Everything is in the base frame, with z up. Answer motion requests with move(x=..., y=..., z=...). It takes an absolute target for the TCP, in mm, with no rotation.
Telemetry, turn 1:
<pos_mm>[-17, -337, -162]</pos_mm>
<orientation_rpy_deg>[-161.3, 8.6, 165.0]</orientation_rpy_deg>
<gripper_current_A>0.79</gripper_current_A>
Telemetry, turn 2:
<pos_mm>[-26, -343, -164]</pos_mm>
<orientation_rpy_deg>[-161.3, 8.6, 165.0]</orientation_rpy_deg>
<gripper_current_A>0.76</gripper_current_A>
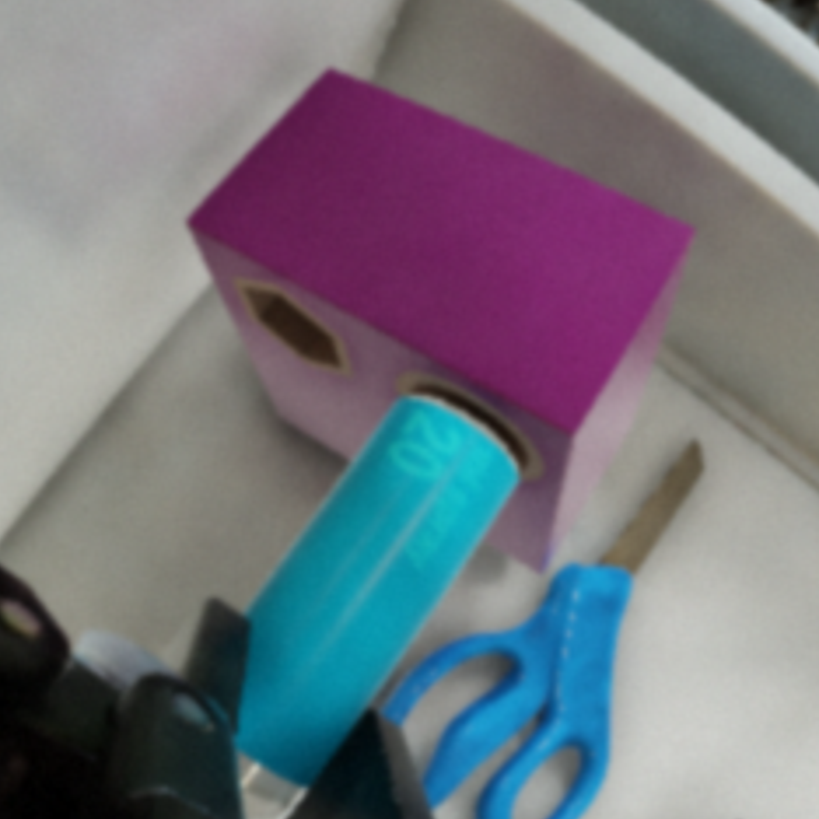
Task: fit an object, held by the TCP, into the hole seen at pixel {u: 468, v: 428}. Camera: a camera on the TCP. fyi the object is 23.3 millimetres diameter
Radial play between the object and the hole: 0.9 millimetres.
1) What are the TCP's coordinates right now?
[-26, -343, -164]

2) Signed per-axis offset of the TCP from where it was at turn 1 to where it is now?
[-9, -6, -2]

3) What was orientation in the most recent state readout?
[-161.3, 8.6, 165.0]
